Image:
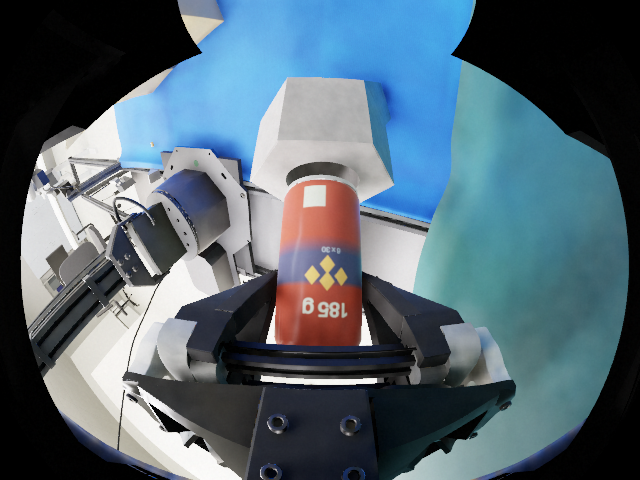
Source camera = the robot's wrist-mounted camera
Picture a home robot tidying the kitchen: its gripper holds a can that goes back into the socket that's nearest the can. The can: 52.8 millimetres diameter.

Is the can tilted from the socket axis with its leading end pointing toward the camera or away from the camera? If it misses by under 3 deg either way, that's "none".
away
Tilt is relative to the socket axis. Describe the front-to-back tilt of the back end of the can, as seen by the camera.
Leaning toward the camera
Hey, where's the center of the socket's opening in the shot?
(322, 182)
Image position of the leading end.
(322, 194)
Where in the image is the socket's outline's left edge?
(285, 181)
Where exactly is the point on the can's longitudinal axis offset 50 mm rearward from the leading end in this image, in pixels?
(320, 263)
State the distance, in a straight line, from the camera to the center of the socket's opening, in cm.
18.0 cm
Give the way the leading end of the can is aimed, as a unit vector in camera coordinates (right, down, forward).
[0.03, -0.94, 0.33]
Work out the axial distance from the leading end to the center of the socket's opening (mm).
10 mm
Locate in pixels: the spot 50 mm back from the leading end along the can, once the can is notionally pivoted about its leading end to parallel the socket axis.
(320, 264)
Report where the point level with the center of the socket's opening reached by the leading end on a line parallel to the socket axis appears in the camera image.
(322, 182)
